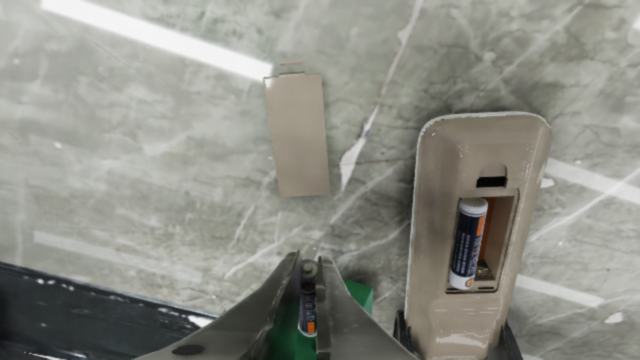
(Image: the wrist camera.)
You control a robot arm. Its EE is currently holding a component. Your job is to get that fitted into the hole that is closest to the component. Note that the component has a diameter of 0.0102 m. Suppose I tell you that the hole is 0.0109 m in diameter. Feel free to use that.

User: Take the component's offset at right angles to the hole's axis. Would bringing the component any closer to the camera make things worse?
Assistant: No
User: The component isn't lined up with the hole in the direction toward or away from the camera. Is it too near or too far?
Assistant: Too far
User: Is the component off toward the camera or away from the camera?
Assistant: away from the camera
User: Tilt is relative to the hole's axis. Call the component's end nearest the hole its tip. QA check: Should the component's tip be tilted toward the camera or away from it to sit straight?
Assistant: The tip should be tilted 12° toward the camera.
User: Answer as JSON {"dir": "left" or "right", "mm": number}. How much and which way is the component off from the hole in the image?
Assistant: {"dir": "left", "mm": 4.9}
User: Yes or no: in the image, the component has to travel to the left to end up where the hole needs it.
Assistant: No
